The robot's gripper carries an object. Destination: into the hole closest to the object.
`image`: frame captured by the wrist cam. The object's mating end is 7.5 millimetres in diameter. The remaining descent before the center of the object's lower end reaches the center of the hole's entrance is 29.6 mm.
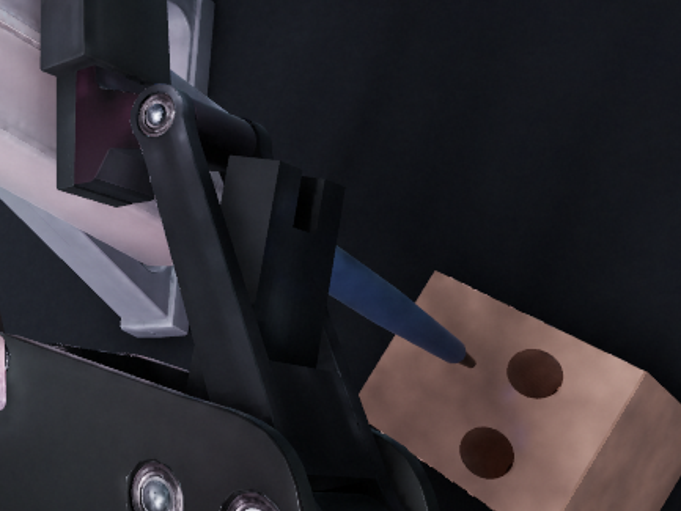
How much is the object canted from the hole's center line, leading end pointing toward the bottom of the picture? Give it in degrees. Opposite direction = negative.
-1
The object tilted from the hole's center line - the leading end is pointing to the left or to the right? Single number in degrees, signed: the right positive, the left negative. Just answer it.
1
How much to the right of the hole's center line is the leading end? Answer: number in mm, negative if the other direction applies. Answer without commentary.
-5.6
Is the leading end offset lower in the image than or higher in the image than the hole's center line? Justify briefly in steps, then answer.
Leading end at (470, 362), hole at (534, 373)
Gap along the axis ≈ 29.6 mm
Pushed straight in, it lands at (522, 402)
Its miss has a component of 24.5 px toward the bottom of the picture
Scale that way ≈ 4.36 px/mm
Offset = 24.5 / 4.36 = 5.6 mm
Answer: lower
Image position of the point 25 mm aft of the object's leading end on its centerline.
(418, 327)
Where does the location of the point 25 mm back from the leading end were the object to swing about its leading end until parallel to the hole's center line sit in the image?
(419, 324)
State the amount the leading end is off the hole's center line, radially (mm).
7.9
